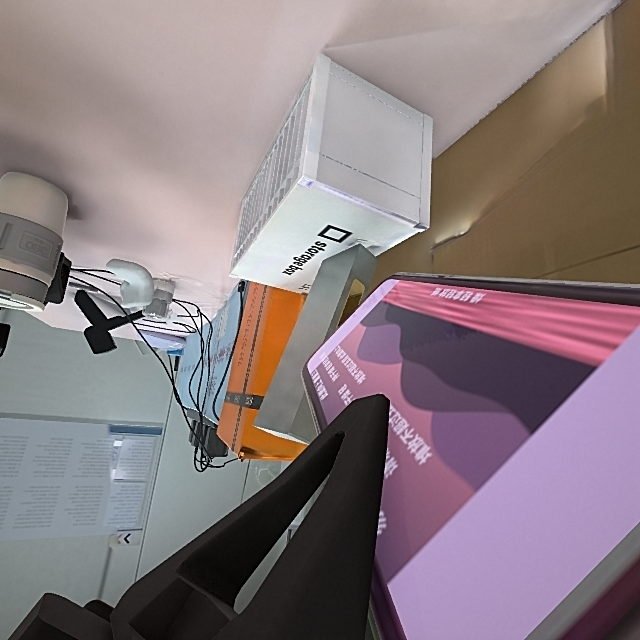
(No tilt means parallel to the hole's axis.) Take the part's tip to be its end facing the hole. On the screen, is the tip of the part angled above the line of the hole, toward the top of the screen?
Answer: Yes
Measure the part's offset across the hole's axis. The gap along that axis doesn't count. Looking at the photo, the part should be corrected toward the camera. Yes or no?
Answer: No
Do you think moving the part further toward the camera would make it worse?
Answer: Yes
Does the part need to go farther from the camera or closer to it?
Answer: Farther from the camera, by 30 mm.
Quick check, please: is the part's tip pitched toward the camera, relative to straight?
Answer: No
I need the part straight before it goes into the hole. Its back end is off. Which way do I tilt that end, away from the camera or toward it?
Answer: Away from the camera.
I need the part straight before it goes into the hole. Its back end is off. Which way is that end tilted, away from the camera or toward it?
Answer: Toward the camera.
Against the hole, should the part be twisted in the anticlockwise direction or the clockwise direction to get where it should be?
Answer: anticlockwise
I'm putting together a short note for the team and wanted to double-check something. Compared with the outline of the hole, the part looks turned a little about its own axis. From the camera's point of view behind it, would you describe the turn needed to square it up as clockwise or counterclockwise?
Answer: Counterclockwise
